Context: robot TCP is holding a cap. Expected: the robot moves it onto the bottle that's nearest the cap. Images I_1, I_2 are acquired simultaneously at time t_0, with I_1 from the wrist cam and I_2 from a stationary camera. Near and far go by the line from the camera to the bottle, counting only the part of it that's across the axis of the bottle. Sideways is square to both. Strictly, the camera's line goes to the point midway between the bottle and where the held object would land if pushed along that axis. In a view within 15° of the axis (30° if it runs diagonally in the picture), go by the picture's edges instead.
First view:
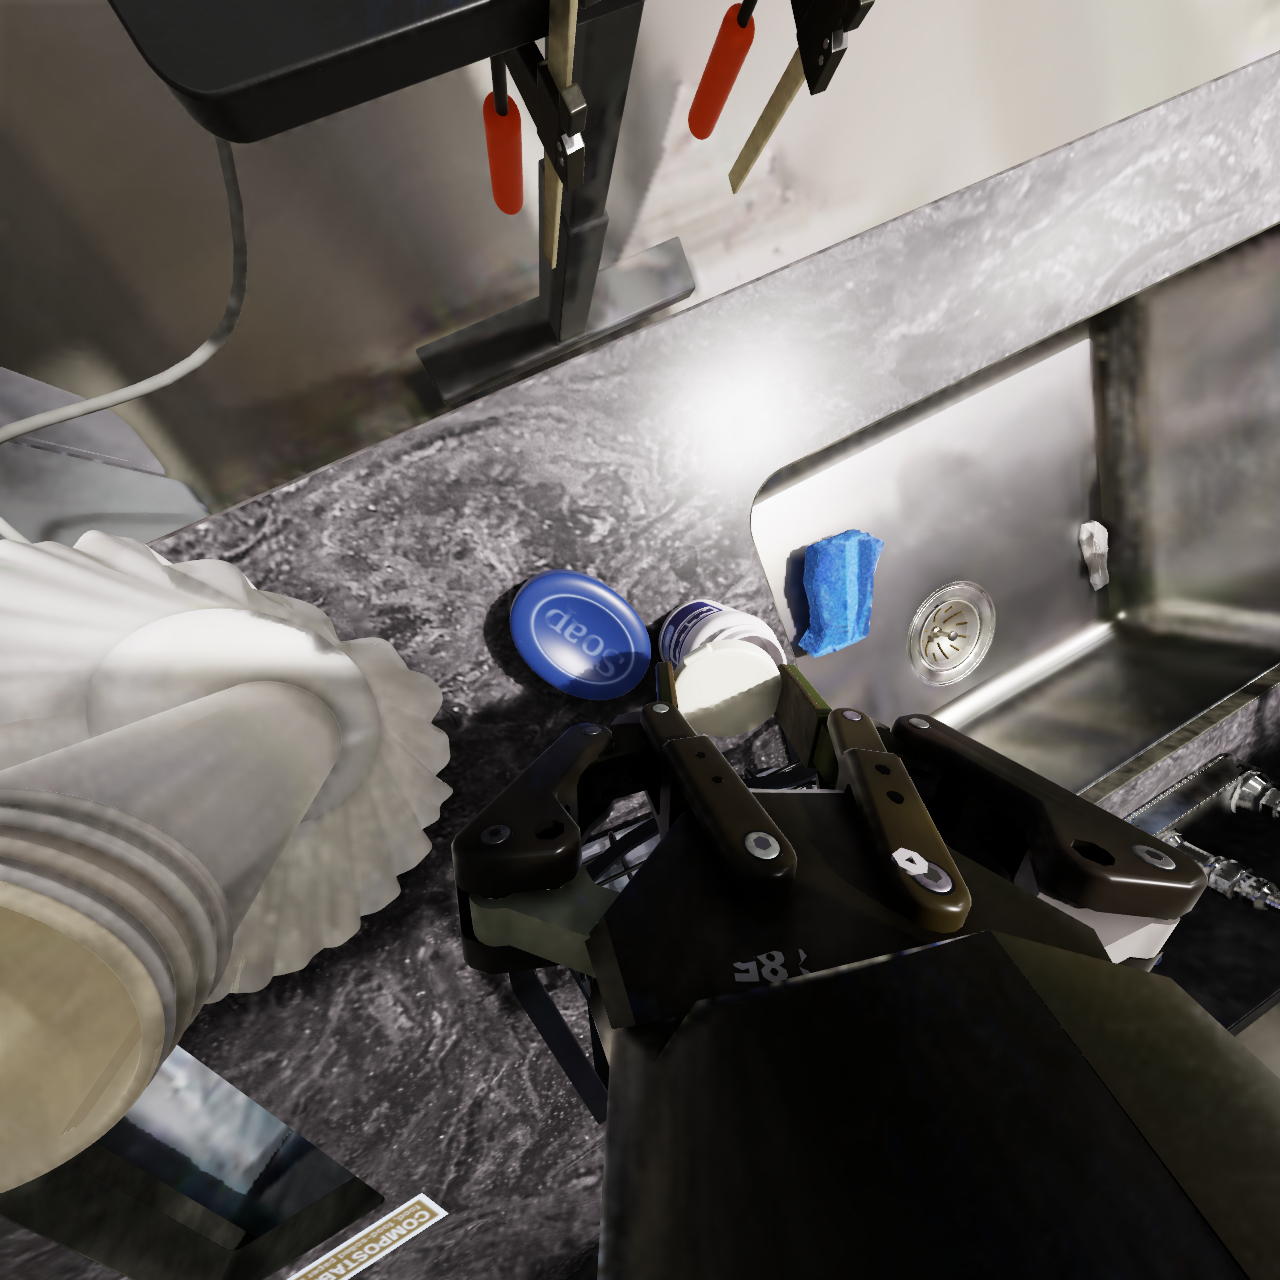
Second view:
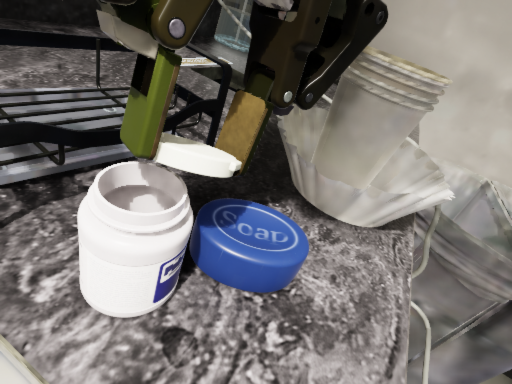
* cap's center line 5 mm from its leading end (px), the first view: [726, 692]
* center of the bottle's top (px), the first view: [749, 673]
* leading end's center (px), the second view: [185, 161]
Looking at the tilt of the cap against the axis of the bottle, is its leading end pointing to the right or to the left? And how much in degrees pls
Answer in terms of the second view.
left, 5°
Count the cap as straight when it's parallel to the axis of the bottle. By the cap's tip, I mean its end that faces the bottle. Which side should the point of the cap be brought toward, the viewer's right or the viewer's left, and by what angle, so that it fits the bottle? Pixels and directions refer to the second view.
The viewer's right, 5°
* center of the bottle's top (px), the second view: [143, 185]
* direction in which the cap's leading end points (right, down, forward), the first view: [0.01, -0.51, 0.86]
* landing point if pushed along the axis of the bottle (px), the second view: [181, 181]
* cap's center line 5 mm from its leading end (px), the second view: [188, 150]
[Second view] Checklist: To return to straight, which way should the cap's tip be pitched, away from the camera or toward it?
The tip should be pitched 21° away from the camera.
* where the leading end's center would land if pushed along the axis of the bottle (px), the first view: [712, 676]
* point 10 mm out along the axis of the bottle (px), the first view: [760, 680]
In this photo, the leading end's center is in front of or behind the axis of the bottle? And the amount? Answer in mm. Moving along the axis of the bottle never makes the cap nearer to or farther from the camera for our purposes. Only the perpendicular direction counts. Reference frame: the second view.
behind, 7.4 mm
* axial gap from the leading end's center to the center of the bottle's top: 11.3 mm
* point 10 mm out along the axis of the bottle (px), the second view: [145, 166]
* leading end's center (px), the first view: [724, 684]
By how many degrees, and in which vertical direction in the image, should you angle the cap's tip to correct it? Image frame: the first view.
22° down
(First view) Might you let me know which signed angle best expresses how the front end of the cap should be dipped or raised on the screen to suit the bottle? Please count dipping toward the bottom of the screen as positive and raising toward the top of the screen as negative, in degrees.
+22°
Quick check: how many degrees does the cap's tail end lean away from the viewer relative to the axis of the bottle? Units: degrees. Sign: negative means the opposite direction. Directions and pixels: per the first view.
-1
